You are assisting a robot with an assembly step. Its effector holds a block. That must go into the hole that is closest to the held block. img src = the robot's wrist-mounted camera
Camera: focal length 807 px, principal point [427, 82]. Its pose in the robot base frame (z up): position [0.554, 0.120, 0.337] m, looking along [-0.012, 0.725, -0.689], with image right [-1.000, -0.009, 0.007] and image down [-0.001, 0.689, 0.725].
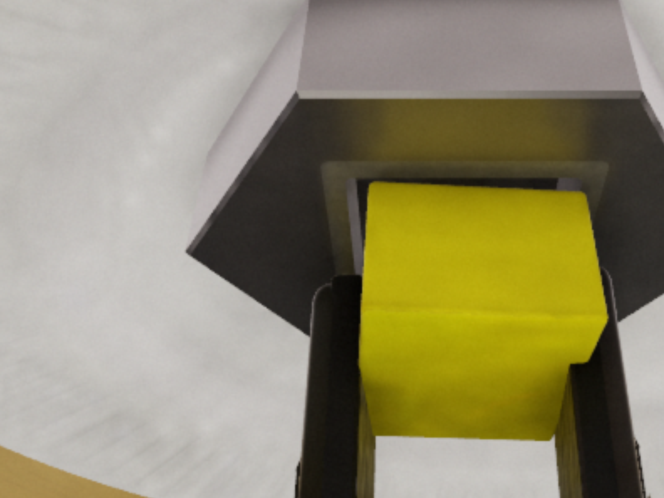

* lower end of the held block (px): [463, 259]
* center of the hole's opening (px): [458, 255]
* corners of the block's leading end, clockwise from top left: [369, 178], [586, 189], [538, 323], [362, 316]
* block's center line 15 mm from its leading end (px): [467, 366]
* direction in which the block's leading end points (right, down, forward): [0.00, -0.70, 0.71]
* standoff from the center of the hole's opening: 1.9 mm
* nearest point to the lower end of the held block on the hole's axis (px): [459, 267]
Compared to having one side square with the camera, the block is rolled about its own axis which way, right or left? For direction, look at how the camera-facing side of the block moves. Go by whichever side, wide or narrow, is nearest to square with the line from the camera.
right
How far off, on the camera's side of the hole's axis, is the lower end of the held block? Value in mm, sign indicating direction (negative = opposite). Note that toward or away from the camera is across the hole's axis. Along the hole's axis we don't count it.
+2.1
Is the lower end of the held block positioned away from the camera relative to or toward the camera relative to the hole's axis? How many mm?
toward, 2.1 mm
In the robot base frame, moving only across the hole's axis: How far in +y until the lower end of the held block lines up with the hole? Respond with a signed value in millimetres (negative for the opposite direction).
+2.2
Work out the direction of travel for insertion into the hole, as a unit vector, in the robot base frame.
[0.00, 0.00, -1.00]
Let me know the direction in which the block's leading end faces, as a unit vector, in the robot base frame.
[0.00, 0.03, -1.00]
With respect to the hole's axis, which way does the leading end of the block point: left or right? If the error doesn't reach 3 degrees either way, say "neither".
neither
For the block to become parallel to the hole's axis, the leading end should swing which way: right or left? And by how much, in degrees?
0 degrees
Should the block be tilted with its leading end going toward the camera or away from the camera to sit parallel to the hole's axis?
toward
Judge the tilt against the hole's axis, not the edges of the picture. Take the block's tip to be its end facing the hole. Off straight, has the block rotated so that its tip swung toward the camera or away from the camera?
Away from the camera
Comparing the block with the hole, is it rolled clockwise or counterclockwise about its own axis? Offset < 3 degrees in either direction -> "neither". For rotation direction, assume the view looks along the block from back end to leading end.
clockwise
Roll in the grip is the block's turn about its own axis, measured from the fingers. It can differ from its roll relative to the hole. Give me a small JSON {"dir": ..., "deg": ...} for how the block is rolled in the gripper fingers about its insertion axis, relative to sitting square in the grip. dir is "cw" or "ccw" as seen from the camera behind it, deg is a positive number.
{"dir": "cw", "deg": 7}
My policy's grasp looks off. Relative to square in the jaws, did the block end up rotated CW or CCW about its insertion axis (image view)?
CW
